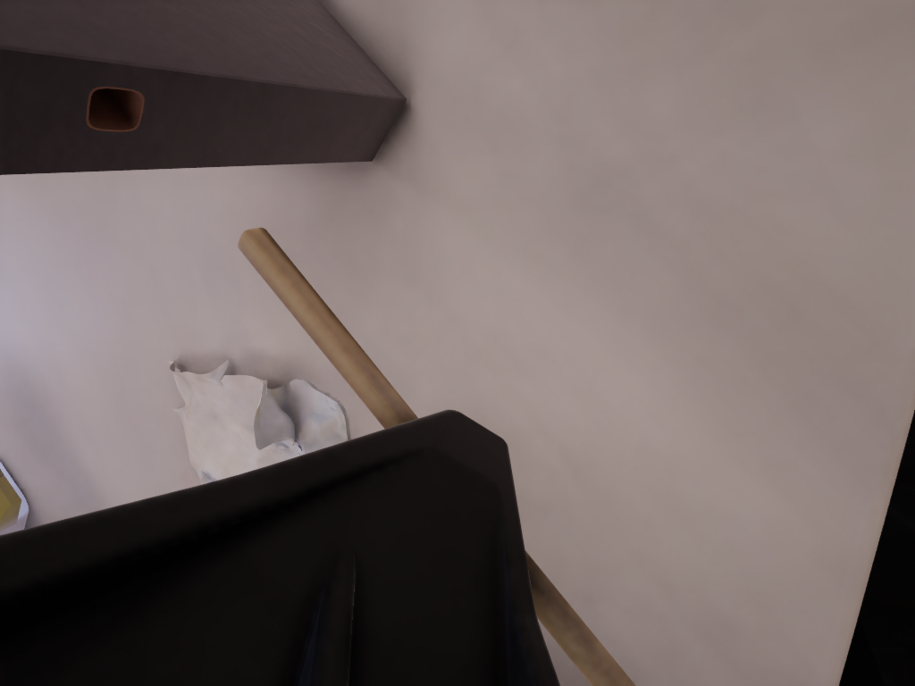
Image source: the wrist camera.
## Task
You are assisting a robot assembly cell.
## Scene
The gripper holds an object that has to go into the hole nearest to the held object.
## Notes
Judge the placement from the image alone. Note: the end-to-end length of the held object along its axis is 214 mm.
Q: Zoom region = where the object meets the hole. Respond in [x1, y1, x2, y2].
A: [0, 0, 400, 400]
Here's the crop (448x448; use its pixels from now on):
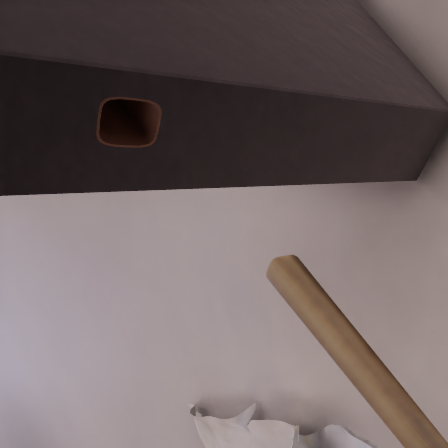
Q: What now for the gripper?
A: Move the object 4.1 mm left. Then push it straight in.
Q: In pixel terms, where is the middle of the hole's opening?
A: [129, 123]
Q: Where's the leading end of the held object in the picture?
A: [280, 265]
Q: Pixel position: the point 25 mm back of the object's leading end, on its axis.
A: [391, 402]
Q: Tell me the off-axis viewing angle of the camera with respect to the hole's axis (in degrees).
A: 44.1°
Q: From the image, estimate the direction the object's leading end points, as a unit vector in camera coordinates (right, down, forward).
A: [-0.64, -0.77, 0.07]
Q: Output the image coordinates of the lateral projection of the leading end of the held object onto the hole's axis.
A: [255, 282]
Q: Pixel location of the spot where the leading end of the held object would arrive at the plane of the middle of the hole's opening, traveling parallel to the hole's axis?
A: [155, 108]
